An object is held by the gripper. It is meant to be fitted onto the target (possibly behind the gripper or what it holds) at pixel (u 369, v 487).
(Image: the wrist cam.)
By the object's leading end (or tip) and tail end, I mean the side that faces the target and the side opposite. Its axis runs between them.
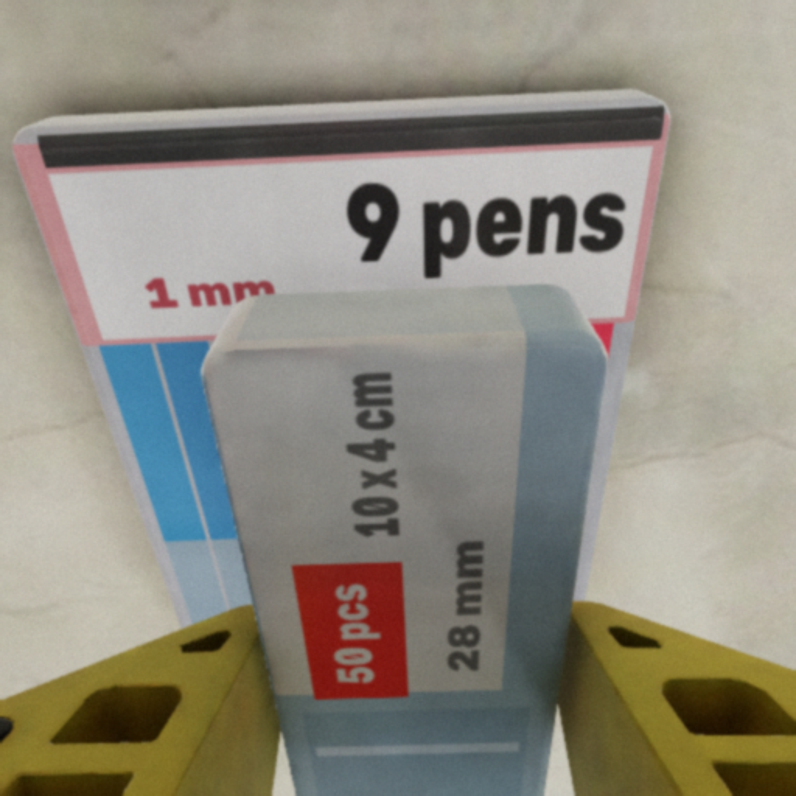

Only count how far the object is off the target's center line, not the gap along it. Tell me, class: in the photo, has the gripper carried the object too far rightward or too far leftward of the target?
It has carried it too far rightward.

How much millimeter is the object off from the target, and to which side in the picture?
8 mm to the right

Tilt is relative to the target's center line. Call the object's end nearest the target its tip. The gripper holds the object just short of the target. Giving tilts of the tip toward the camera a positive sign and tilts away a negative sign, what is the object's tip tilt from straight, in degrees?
-1.9°

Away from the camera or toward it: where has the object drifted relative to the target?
Toward it
